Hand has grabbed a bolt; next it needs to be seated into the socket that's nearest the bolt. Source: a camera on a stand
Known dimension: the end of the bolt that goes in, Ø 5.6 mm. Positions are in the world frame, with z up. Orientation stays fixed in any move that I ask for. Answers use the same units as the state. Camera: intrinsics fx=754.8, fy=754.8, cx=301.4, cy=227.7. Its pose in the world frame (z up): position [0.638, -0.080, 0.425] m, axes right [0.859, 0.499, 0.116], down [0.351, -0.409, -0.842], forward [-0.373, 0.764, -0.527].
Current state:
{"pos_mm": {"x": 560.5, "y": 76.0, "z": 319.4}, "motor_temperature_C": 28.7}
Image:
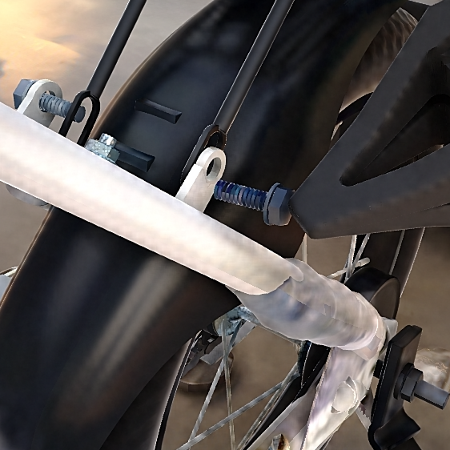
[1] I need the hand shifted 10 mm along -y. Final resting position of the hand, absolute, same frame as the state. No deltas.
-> {"x": 560.5, "y": 66.0, "z": 319.4}

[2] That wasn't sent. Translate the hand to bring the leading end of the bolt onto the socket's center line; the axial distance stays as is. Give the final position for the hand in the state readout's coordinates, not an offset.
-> {"x": 560.5, "y": 82.0, "z": 321.4}
